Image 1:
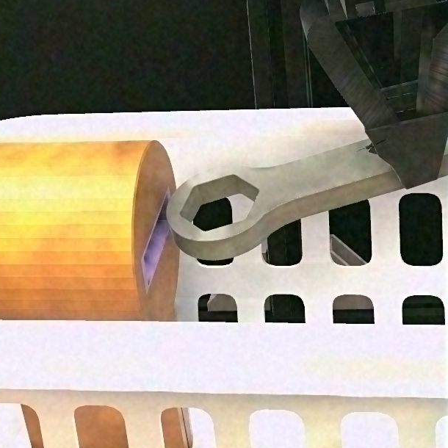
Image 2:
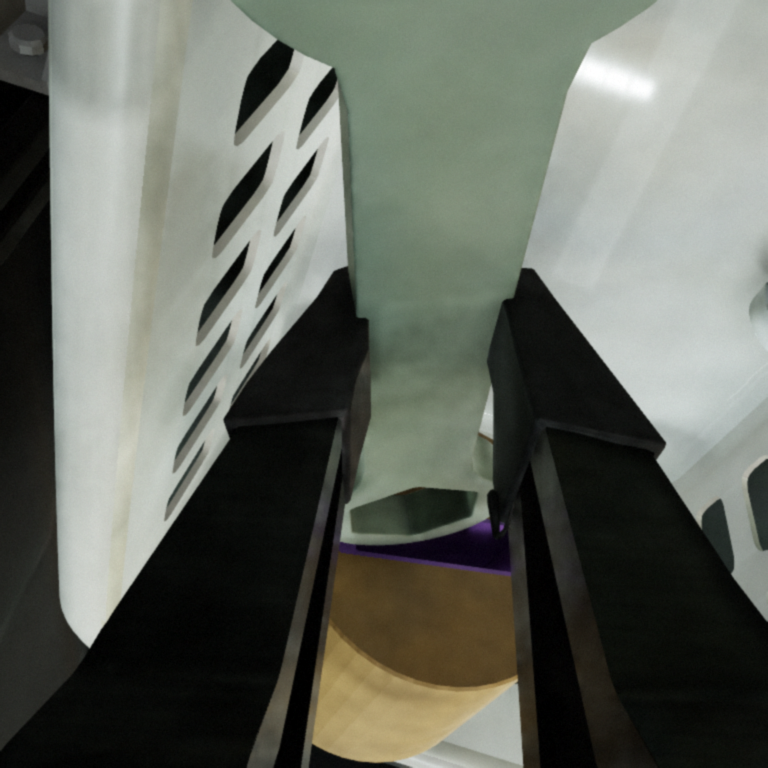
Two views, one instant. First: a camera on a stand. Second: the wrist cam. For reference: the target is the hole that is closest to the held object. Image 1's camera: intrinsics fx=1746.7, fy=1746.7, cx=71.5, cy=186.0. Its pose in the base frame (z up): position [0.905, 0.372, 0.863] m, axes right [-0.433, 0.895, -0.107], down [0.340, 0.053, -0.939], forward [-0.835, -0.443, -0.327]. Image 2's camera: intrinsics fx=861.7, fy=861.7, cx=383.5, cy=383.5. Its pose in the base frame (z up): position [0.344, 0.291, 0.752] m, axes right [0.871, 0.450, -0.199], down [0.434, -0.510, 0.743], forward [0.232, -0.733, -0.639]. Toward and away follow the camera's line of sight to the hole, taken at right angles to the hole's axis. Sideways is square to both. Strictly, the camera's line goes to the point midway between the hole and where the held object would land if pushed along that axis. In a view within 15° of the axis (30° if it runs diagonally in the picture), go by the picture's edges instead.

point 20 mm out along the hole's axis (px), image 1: (217, 238)
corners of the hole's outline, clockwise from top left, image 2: (357, 503), (520, 528), (525, 574), (355, 550)
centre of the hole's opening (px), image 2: (441, 538)
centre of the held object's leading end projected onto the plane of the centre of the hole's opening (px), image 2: (402, 526)

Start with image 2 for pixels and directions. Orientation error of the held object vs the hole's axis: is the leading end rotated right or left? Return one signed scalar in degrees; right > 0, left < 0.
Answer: 8

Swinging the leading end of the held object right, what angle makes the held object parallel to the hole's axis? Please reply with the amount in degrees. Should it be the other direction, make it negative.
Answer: -8

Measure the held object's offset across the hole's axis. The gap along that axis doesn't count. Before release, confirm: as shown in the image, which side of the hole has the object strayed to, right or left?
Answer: Left

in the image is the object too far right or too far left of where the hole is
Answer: too far left
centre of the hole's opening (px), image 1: (157, 238)

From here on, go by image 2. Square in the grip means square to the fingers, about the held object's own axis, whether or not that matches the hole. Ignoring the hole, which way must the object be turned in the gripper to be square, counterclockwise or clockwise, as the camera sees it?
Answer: It must be turned clockwise in the gripper.

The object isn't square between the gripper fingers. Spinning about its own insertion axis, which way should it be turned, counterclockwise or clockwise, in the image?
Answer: clockwise
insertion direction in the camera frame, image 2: [-0.29, 0.58, 0.76]
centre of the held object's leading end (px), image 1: (169, 227)
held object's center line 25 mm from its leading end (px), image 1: (241, 206)
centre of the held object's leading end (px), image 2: (405, 522)

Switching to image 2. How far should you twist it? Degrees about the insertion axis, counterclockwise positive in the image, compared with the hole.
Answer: -10

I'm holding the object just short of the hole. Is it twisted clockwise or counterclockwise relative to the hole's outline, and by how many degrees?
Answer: Counterclockwise, 10 degrees.
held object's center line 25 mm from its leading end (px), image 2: (410, 479)
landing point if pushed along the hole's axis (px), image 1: (163, 227)

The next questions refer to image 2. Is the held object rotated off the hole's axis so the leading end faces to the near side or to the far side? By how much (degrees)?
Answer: 16° to the far side

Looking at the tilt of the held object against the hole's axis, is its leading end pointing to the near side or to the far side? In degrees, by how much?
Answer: 16° to the far side
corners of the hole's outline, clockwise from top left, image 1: (167, 193), (171, 221), (148, 285), (143, 256)
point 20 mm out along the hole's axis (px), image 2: (475, 494)
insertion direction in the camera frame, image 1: [-0.96, 0.01, 0.29]

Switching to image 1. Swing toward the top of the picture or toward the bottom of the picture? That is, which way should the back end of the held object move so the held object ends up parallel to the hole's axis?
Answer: down
